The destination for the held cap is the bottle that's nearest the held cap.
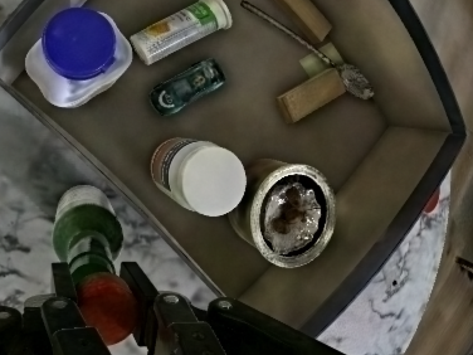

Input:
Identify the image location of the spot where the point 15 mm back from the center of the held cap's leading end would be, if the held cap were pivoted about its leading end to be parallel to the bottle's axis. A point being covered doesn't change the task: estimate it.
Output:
[102, 317]
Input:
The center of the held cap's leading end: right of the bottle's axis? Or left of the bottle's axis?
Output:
right
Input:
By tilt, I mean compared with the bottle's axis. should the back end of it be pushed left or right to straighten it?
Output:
left
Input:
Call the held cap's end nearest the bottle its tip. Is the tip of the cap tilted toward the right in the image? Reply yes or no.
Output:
no
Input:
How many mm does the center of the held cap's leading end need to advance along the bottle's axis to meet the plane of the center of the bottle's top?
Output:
27.5 mm
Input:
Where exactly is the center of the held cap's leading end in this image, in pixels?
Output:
[99, 300]
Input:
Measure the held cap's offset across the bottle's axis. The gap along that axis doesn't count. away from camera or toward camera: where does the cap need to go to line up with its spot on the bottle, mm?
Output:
away from camera, 4.4 mm
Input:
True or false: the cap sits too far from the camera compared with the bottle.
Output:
False
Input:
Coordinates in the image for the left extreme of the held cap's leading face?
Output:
[68, 306]
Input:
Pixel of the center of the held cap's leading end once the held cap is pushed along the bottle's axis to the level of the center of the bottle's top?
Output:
[96, 276]
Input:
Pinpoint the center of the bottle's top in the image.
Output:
[91, 285]
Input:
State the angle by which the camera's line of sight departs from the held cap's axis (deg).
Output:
30°
